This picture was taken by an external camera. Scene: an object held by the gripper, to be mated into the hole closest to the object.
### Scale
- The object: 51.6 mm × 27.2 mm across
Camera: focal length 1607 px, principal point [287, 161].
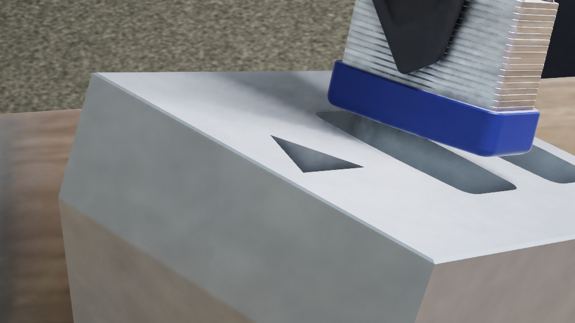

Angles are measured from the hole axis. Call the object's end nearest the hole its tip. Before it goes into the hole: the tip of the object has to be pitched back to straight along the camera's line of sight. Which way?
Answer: Away from the lens
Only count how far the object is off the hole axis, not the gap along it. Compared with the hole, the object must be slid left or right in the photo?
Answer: Left
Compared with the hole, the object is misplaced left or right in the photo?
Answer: Right
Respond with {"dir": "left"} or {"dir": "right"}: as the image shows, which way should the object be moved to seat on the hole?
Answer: {"dir": "left"}
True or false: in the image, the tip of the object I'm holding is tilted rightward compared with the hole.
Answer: True
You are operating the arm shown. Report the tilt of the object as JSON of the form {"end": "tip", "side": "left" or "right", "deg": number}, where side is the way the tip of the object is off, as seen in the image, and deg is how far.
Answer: {"end": "tip", "side": "right", "deg": 6}
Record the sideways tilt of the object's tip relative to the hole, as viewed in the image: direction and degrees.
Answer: Right, 6°
